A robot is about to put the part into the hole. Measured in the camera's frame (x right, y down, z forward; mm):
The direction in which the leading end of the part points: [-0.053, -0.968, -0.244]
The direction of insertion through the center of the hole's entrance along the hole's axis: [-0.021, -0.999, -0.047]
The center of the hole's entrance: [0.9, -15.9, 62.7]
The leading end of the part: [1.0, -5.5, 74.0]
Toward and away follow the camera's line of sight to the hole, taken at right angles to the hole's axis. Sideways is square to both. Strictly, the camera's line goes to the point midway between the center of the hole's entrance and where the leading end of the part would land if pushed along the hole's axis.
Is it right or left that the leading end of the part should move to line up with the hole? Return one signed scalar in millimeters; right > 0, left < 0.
0.2

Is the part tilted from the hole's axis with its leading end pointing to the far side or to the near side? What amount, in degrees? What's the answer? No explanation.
11.5° to the near side

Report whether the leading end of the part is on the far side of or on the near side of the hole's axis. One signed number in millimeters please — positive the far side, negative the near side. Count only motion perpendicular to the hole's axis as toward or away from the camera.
10.8

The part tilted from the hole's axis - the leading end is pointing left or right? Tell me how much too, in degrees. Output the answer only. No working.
1.7° left
